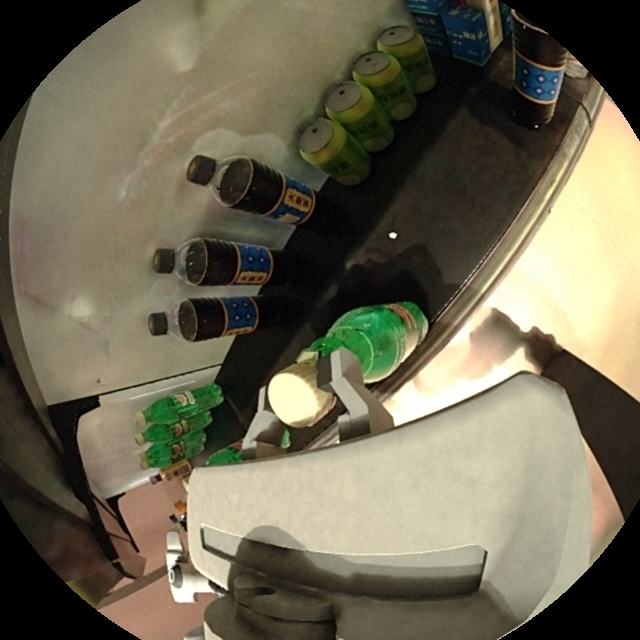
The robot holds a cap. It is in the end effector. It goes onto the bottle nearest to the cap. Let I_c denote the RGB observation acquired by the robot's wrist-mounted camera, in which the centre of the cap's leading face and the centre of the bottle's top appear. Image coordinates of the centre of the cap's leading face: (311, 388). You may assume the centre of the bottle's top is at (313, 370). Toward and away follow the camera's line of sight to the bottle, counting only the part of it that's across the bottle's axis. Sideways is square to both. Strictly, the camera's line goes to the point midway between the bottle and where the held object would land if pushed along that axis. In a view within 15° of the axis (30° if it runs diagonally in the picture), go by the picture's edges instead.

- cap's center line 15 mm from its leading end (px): (294, 398)
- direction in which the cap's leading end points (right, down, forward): [0.50, -0.13, 0.86]
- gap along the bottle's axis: 9 mm
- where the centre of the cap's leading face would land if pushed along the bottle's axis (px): (320, 383)
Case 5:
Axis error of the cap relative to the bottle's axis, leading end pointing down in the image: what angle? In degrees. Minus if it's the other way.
-3
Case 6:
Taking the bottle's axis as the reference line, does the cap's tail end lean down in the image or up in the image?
down
